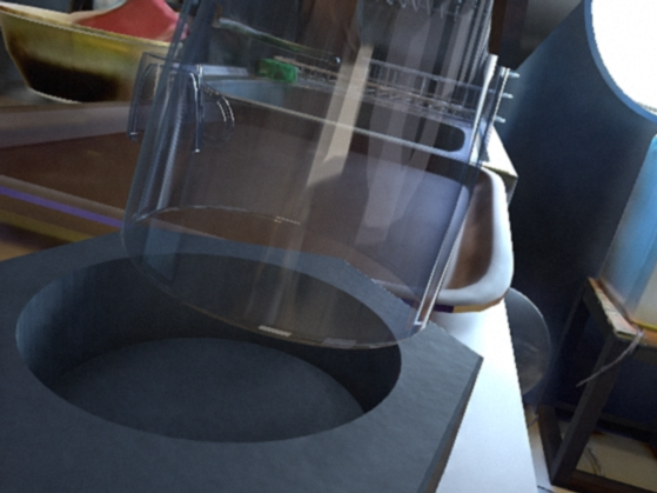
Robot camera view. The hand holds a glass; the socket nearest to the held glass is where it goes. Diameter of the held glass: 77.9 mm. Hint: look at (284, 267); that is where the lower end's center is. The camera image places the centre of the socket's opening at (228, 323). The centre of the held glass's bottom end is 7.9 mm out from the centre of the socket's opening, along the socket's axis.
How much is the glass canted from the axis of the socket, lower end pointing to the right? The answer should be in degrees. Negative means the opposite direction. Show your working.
Lower end at (284, 267)
50 mm back along its center line: (344, 69)
If it were straight, that would be at (321, 62)
The difference has a component of 24.4 px to the right
At about 4.52 px/mm, that's 24.4 / 4.52 = 5.4 mm
Its back end leans asin(5.4 / 50) = 6° that way, so its lower end points to the left
Answer: -6
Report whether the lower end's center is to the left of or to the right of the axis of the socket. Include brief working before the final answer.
Lower end at (284, 267), socket at (228, 323)
Gap along the axis ≈ 7.9 mm
Pushed straight in, it lands at (279, 295)
Its miss has a component of 46.0 px to the right
Scale that way ≈ 4.2 px/mm
Offset = 46.0 / 4.2 = 11.0 mm
Answer: Right
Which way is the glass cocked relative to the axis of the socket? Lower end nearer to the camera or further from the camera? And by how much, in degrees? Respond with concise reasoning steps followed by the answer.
If it were straight, the glass would be seen about 68° from end-on
It's seen about 69° from end-on
Its back end leans 69 - 68 = 1° further from the camera, so its lower end points nearer to the camera
Answer: 1° nearer
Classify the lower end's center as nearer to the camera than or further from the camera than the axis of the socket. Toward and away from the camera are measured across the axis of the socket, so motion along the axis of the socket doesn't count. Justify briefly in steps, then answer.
Lower end at (284, 267), socket at (228, 323)
Gap along the axis ≈ 7.9 mm
Pushed straight in, it lands at (279, 295)
Its miss has a component of 34.6 px further from the camera
Scale that way ≈ 1.85 px/mm
Offset = 34.6 / 1.85 = 18.7 mm
Answer: Further
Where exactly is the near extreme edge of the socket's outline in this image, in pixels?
(198, 441)
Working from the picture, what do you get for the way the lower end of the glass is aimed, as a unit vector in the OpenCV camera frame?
[-0.33, 0.89, 0.33]
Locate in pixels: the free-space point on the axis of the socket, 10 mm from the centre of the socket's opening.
(234, 283)
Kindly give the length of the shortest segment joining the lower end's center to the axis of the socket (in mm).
21.7
